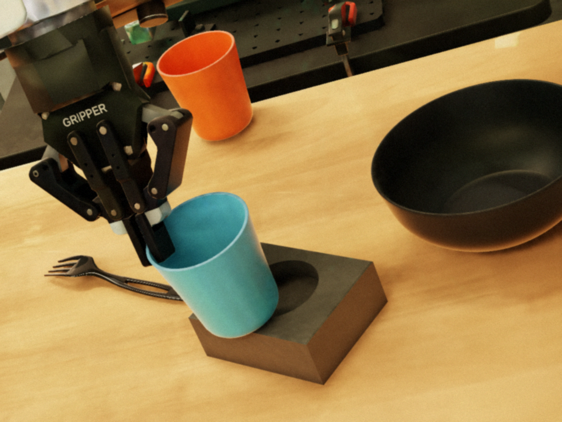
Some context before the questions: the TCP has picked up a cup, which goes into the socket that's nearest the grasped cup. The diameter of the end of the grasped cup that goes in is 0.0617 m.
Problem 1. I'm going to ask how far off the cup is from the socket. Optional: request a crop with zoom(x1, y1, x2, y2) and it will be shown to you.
zoom(100, 132, 390, 422)
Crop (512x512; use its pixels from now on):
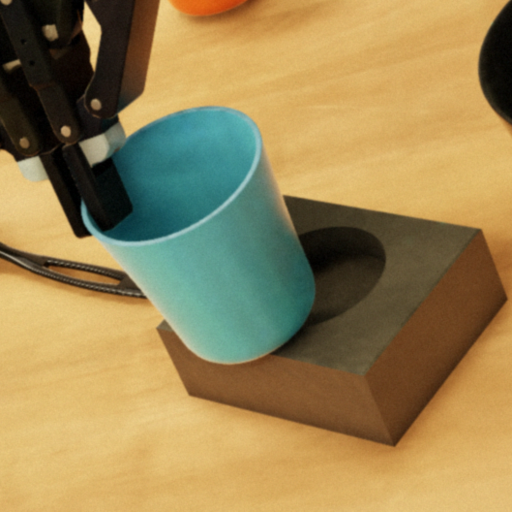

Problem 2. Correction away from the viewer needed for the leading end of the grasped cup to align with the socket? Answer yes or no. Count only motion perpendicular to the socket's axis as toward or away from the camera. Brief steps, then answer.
Lower end at (253, 316), socket at (313, 276)
Gap along the axis ≈ 2.8 mm
Pushed straight in, it lands at (256, 321)
Its miss has a component of 17.6 px toward the viewer
Scale that way ≈ 1.41 px/mm
Offset = 17.6 / 1.41 = 12.5 mm
Final answer: Yes

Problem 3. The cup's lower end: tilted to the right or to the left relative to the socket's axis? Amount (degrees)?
4° right

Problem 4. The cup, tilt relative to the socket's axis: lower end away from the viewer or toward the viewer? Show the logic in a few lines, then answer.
Lower end at (253, 316)
50 mm back along its center line: (204, 232)
If it were straight, that would be at (211, 224)
The difference has a component of 3.8 px toward the viewer
At about 1.38 px/mm, that's 3.8 / 1.38 = 2.8 mm
Its tail end leans asin(2.8 / 50) = 3° that way, so its lower end points away from the viewer
Final answer: Away

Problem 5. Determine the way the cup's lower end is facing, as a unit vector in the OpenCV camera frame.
[0.38, 0.72, 0.59]
